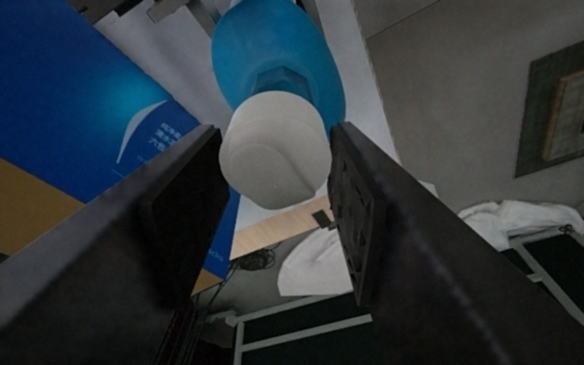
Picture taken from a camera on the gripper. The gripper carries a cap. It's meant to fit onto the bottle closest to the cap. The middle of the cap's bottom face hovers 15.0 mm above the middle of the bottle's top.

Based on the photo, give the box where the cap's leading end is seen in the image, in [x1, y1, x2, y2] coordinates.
[229, 91, 324, 173]
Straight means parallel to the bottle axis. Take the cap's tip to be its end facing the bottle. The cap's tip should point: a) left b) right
a
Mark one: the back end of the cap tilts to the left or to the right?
left
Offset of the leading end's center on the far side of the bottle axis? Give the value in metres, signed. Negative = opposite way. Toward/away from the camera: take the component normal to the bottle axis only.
0.002
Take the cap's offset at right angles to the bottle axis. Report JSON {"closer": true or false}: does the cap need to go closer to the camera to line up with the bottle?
{"closer": true}
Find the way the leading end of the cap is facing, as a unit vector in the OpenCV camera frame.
[-0.01, -0.67, 0.75]
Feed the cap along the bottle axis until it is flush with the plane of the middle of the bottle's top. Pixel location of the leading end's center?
[277, 117]
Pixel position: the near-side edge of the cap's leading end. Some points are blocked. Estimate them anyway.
[275, 90]
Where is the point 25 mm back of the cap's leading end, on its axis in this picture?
[274, 188]
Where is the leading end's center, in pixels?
[277, 137]
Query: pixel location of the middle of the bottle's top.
[281, 112]
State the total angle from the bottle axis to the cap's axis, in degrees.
3°
